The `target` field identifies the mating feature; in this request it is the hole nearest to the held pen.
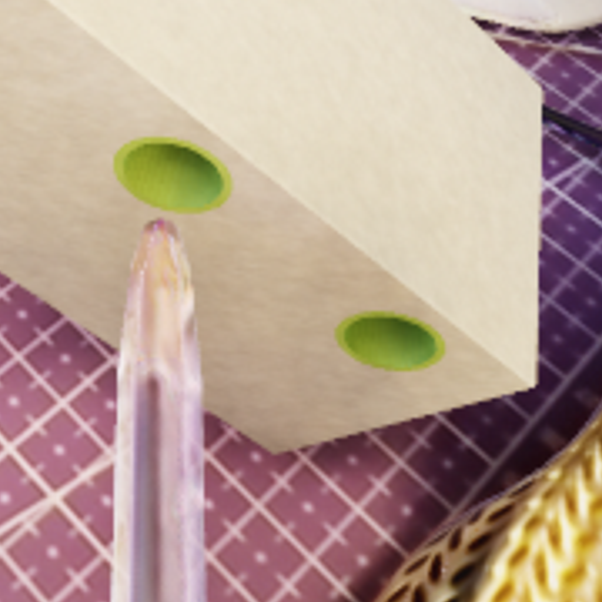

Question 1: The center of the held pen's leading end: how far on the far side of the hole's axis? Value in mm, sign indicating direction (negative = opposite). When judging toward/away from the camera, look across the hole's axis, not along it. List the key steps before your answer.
Leading end at [160, 218], hole at [172, 176]
Gap along the axis ≈ 5.9 mm
Pushed straight in, it lands at [172, 176]
Its miss has a component of 0.1 px nearer to the camera
Scale that way ≈ 5.32 px/mm
Offset = 0.1 / 5.32 = 0.0 mm
Answer: 0.0
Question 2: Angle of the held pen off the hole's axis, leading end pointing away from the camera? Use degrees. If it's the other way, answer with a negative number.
-2
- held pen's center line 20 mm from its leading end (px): [159, 396]
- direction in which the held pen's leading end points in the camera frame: [-0.03, -0.76, 0.65]
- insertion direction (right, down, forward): [0.20, -0.70, 0.69]
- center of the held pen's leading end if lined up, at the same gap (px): [160, 219]
